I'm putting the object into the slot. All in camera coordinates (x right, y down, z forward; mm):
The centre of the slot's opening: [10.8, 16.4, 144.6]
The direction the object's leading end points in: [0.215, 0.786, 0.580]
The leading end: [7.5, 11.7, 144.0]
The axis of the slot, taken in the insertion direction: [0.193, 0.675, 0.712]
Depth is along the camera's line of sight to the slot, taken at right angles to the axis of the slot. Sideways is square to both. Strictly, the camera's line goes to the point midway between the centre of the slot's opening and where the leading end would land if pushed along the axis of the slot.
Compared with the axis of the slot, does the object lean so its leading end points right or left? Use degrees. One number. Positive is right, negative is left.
0.0
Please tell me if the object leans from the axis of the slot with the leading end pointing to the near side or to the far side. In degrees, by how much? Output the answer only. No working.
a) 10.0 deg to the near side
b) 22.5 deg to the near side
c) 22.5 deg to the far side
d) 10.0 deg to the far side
a
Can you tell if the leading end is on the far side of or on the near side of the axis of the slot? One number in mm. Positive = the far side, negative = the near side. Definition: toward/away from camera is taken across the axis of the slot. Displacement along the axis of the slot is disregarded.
3
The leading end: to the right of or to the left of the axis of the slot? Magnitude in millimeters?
2 mm left
